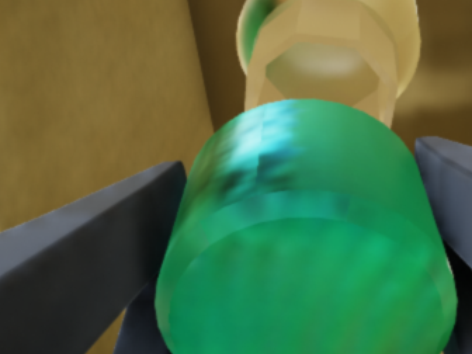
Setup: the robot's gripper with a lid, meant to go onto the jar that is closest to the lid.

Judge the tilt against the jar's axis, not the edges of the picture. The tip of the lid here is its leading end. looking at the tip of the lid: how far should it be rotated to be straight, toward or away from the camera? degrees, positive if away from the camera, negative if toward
-2°

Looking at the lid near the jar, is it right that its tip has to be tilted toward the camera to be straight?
Yes

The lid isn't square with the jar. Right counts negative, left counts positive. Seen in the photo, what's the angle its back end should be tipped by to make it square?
5°

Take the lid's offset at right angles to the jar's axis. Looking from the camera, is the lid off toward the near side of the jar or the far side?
Far side
